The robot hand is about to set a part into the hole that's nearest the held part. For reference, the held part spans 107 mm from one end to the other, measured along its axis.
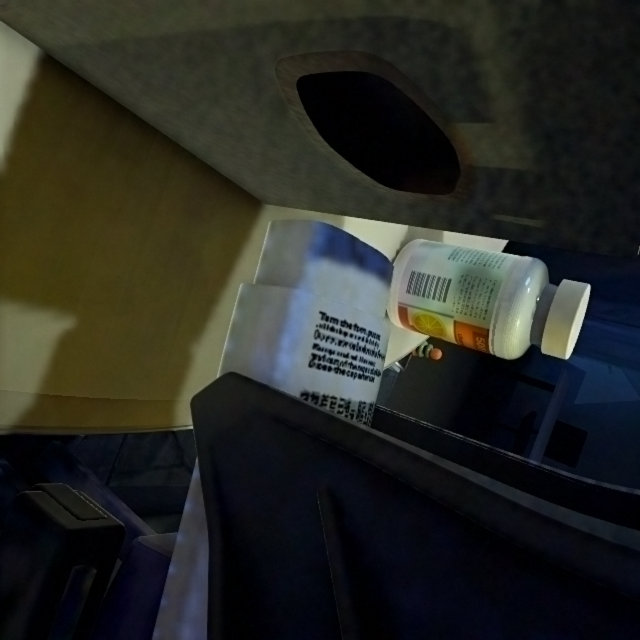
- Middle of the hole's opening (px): (384, 144)
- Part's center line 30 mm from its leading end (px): (310, 369)
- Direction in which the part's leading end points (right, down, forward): [0.22, -0.97, 0.11]
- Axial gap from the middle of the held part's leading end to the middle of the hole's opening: 1.79 cm
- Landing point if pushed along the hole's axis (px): (360, 184)
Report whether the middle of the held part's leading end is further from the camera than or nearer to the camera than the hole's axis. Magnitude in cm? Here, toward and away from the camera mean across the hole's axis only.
Further, 2.49 cm
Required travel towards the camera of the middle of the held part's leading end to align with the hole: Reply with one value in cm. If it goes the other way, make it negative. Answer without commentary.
2.49
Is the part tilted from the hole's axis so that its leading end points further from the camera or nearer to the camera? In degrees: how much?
Further, 4°
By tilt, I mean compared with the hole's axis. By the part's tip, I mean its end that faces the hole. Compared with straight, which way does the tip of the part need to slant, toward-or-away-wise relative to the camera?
Toward the camera
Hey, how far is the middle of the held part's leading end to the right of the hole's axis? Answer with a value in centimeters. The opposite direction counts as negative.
-0.21
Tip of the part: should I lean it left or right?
Right.
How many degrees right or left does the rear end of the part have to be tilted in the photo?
6° left.
